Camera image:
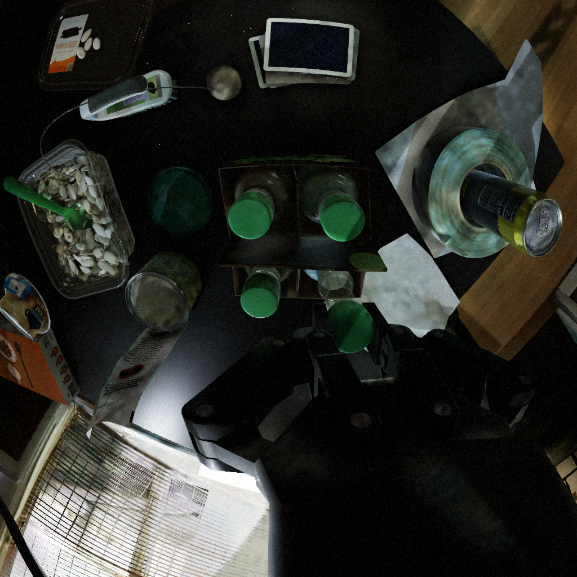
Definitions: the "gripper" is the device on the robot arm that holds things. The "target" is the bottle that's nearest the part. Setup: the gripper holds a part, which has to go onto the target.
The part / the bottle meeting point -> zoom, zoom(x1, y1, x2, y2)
zoom(290, 270, 400, 380)
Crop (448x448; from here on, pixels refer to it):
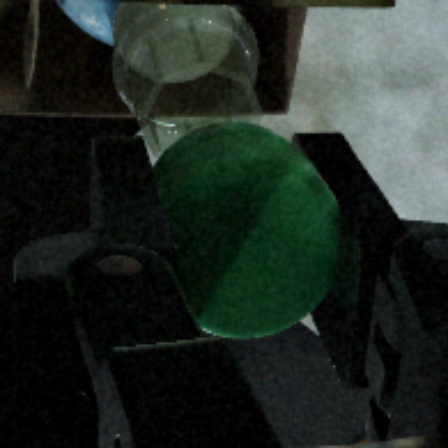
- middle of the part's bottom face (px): (227, 206)
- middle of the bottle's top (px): (200, 117)
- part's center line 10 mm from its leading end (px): (241, 230)
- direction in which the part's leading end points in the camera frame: [0.00, -0.22, 0.98]
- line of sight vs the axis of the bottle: 33 degrees
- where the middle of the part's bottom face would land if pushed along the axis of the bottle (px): (201, 106)
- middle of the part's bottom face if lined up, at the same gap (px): (225, 217)
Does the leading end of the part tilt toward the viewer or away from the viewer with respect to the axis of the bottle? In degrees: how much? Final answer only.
17 degrees away
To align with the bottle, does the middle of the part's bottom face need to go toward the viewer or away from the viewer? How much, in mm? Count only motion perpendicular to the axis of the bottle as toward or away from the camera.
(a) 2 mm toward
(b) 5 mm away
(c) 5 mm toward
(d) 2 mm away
d
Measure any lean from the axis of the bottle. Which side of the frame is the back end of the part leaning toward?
Right
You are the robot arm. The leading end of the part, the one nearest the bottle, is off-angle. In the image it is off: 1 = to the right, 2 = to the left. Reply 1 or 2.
2
